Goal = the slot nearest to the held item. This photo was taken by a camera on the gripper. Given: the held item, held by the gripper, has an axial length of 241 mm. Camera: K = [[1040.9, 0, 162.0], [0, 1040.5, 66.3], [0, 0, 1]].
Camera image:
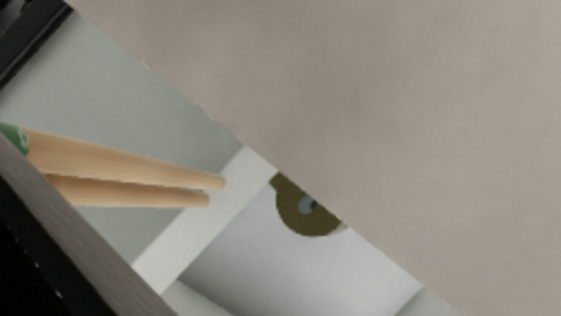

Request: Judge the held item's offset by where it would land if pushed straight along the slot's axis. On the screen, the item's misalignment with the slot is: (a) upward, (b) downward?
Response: (a) upward
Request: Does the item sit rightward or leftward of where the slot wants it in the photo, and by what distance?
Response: Leftward, 8.3 mm
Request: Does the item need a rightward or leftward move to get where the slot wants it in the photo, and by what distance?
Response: Rightward, 8.3 mm
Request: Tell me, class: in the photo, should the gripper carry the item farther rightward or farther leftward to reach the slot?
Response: It should carry it farther rightward.
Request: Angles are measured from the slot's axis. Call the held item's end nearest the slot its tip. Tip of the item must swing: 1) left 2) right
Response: 2
